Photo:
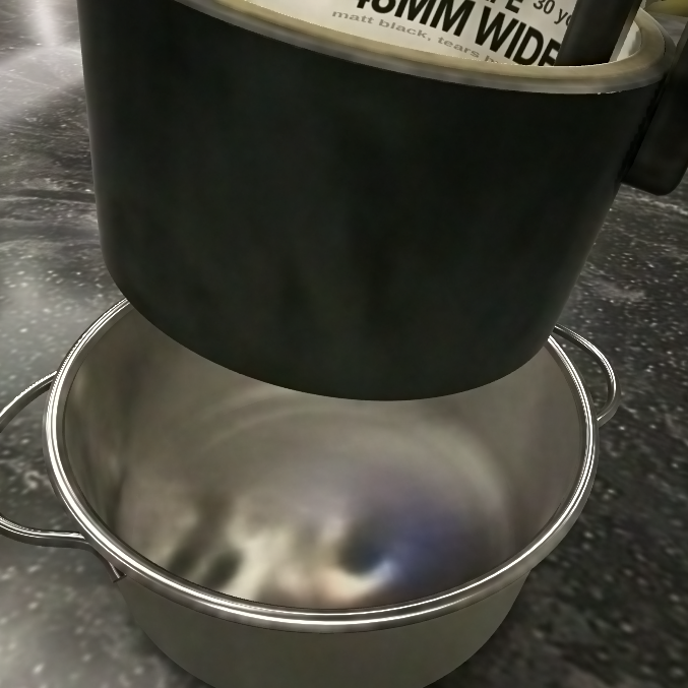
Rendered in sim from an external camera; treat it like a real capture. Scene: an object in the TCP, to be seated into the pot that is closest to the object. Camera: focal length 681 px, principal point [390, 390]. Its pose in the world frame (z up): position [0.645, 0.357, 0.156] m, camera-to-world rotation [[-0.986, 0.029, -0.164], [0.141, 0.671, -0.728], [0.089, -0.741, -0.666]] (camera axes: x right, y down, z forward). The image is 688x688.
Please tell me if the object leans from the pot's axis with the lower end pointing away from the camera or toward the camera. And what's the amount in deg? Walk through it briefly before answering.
If it were straight, the object would be seen about 60° from end-on
It's seen about 58° from end-on
Its tail end leans 60 - 58 = 2° toward the camera, so its lower end points away from the camera
So: away, 2°
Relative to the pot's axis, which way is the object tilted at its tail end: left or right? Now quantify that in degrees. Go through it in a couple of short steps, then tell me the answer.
Lower end at [342, 240]
30 mm back along its center line: [371, 85]
If it were straight, that would be at [350, 80]
The difference has a component of 21.2 px right
At about 6.06 px/mm, that's 21.2 / 6.06 = 3.5 mm
Its tail end leans asin(3.5 / 30) = 7° that way, so its lower end points left
So: right, 7°
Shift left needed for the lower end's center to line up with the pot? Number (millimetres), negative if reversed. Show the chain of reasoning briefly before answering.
Lower end at [342, 240], pot at [333, 379]
Gap along the axis ≈ 36.4 mm
Pushed straight in, it lands at [336, 380]
Its miss has a component of 3.2 px right
Scale that way ≈ 4.35 px/mm
Offset = 3.2 / 4.35 = 0.7 mm
So: 0.7
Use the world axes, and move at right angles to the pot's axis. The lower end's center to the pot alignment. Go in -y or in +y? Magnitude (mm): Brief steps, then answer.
Move right ≈ -0.7 mm, along [-0.99, 0.11, 0.00]
Move away from the camera ≈ 0.4 mm, along [-0.11, -0.99, 0.00]
y: -0.7 × 0.11 + 0.4 × -0.99 = -0.5 mm
So: -y, 0.5 mm
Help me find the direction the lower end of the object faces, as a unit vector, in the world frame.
[0.11, -0.05, -0.99]
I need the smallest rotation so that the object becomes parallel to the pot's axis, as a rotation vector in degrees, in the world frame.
[3, 6, 0]
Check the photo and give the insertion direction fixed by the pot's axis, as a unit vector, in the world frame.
[0.00, 0.00, -1.00]
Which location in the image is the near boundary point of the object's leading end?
[334, 399]
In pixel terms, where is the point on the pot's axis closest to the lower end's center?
[339, 239]
